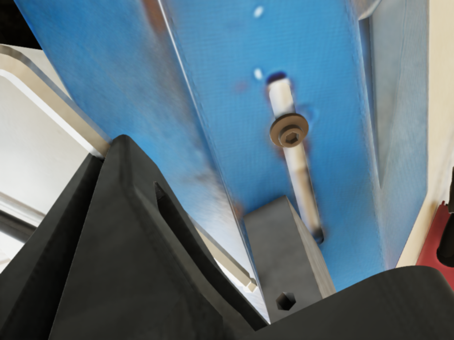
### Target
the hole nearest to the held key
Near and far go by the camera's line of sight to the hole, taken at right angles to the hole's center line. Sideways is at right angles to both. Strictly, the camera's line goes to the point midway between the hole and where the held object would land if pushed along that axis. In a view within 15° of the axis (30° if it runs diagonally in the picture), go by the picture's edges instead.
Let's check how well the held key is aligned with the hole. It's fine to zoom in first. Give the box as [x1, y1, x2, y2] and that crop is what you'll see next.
[170, 200, 310, 340]
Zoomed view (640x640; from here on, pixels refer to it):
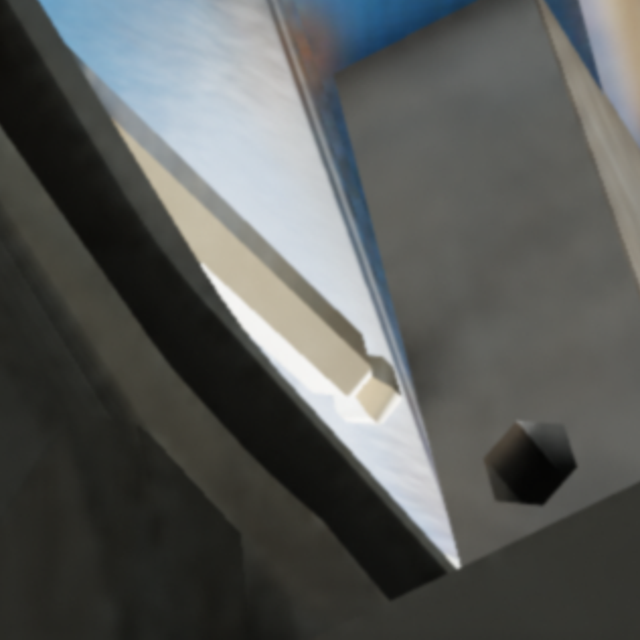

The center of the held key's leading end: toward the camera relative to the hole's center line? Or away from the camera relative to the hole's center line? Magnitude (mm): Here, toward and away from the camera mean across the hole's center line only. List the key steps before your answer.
Leading end at (378, 401), hole at (529, 462)
Gap along the axis ≈ 1.3 mm
Pushed straight in, it lands at (385, 409)
Its miss has a component of 137.1 px away from the camera
Scale that way ≈ 11.34 px/mm
Offset = 137.1 / 11.34 = 12.1 mm
Answer: away, 12.1 mm

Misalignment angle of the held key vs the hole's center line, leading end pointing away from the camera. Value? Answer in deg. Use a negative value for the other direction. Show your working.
Leading end at (378, 401)
30 mm back along its center line: (198, 234)
If it were straight, that would be at (199, 203)
The difference has a component of 21.5 px toward the camera
At about 11.04 px/mm, that's 21.5 / 11.04 = 1.9 mm
Its tail end leans asin(1.9 / 30) = 4° that way, so its leading end points away from the camera
Answer: 4
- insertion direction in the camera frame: [0.44, 0.60, 0.67]
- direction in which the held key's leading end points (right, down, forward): [0.44, 0.54, 0.72]
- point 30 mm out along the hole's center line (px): (362, 263)
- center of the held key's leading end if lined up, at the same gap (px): (523, 455)
